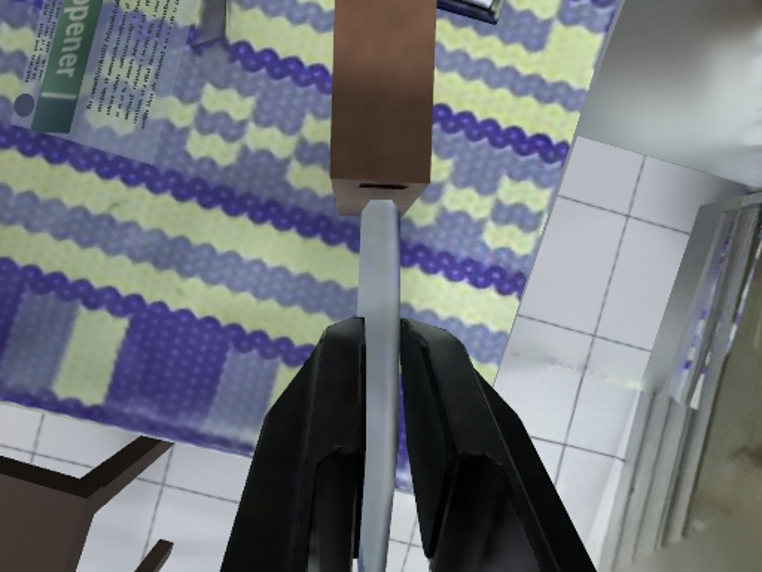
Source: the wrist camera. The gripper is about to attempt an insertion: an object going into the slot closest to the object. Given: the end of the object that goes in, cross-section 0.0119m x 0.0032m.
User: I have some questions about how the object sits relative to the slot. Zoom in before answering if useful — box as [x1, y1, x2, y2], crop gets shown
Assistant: [250, 120, 470, 340]
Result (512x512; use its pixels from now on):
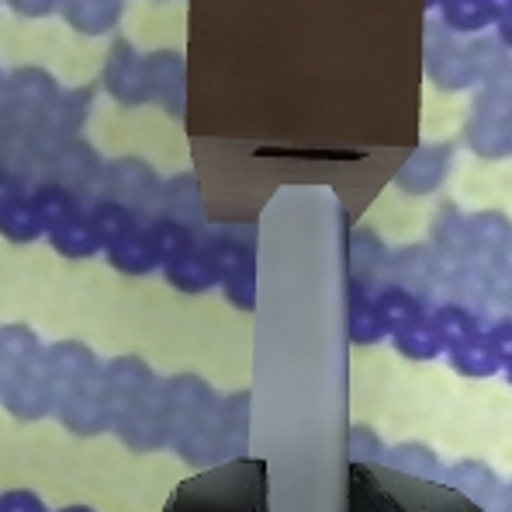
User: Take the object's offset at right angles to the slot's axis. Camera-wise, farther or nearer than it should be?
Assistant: Farther
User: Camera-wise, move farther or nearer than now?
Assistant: Nearer
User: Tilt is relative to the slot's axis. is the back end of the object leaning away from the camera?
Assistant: no
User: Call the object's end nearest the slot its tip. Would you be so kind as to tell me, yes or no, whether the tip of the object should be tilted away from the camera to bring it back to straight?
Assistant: No
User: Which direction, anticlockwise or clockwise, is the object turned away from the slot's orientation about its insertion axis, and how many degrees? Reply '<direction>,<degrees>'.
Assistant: anticlockwise,11.2
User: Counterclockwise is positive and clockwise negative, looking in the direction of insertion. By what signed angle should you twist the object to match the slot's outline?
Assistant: -11.2°
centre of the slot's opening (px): [309, 154]
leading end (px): [305, 187]
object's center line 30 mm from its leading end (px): [298, 442]
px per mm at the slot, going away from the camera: 2.1
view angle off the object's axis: 72.0°
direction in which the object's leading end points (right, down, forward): [0.03, -1.00, 0.09]
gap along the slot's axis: 3.1 mm
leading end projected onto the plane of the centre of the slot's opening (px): [306, 160]
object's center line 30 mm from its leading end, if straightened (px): [297, 441]
